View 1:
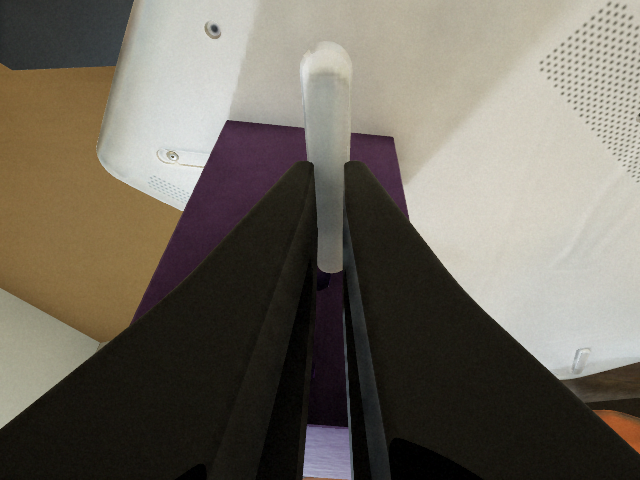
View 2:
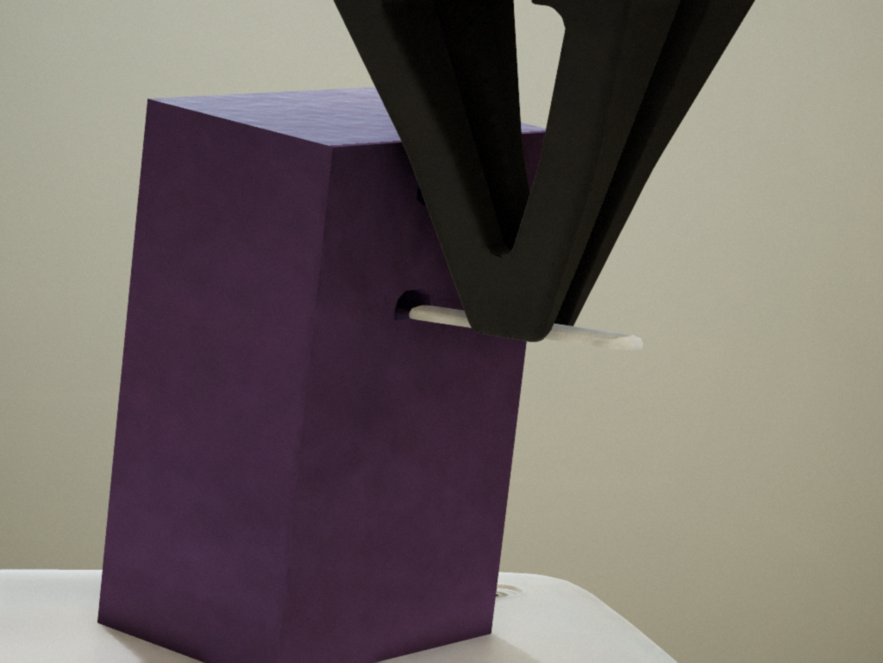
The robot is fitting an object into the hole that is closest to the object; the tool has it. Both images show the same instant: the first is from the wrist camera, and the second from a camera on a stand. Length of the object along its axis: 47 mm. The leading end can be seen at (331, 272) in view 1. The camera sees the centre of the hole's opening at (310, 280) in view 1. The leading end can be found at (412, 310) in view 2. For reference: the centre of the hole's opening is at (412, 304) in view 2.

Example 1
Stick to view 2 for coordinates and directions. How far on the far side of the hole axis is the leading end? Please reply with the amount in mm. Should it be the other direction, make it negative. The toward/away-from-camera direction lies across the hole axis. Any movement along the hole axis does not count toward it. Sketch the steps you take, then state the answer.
View 2: leading end at (412, 310), hole at (412, 304)
View 1: leading end at (331, 272), hole at (310, 280)
Let g be the gap along the axis, d the offset away from view 2's camera, and s the offset downward in view 2
s ≈ 1.1 mm
In view 2 it looks 0.2 mm out along the axis: 0.77 g + 0.63 d = 0.2
In view 1 it looks 4.5 mm across the axis (right is positive): -0.97 d + 0.24 s = 4.5
Solving: g = 3.8 mm, d = -4.4 mm
Final answer: -4.4
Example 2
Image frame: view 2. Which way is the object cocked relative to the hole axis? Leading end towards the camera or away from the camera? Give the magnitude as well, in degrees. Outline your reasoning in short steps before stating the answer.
If it were straight, the object would be seen about 51° from end-on
It's seen about 57° from end-on
Its tail end leans 57 - 51 = 6° away from the camera, so its leading end points towards the camera
Final answer: towards, 6°
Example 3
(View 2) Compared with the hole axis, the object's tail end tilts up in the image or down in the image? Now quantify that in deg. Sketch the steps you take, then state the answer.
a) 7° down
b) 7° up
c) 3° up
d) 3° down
Leading end at (412, 310)
30 mm back along its center line: (556, 331)
If it were straight, that would be at (542, 348)
The difference has a component of 20.4 px up in the image
At about 5.82 px/mm, that's 20.4 / 5.82 = 3.5 mm
Its tail end leans asin(3.5 / 30) = 7° that way, so its leading end points down in the image
Final answer: b
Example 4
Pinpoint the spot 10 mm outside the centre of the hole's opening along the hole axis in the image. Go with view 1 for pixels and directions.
(313, 251)
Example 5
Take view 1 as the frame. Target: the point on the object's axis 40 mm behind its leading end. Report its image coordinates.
(326, 101)
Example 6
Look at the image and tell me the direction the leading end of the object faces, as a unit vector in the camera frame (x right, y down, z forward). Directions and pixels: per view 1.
[0.04, 0.62, 0.78]
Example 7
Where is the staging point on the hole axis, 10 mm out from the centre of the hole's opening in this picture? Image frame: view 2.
(454, 316)
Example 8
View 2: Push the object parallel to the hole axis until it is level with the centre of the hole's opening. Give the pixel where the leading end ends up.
(396, 305)
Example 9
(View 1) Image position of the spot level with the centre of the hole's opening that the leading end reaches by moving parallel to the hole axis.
(329, 282)
